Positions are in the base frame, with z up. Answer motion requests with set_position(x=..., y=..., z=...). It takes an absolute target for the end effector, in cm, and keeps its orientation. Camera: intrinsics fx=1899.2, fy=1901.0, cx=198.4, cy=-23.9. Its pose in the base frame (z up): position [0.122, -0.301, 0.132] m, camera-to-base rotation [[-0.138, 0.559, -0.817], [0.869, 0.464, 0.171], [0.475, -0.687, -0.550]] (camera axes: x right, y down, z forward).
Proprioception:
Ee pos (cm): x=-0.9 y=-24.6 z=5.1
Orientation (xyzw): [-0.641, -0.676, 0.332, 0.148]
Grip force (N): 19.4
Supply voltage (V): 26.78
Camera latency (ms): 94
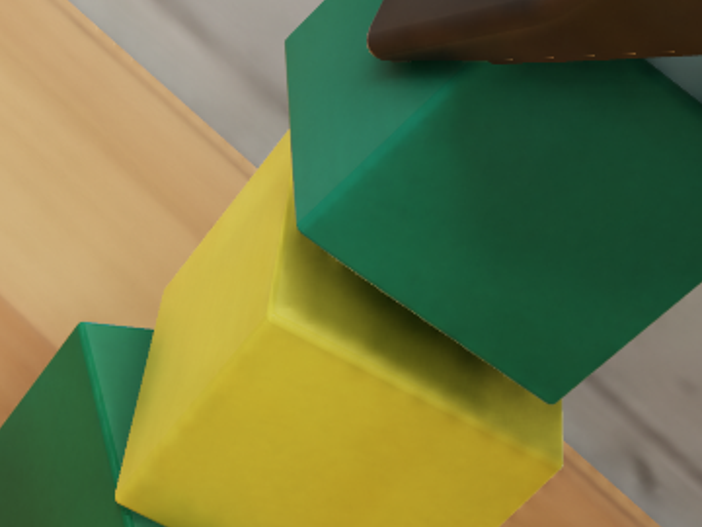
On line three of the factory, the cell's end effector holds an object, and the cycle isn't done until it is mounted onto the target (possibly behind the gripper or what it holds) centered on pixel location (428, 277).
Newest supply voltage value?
26.78 V
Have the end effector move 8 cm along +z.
set_position(x=-0.9, y=-24.6, z=13.1)
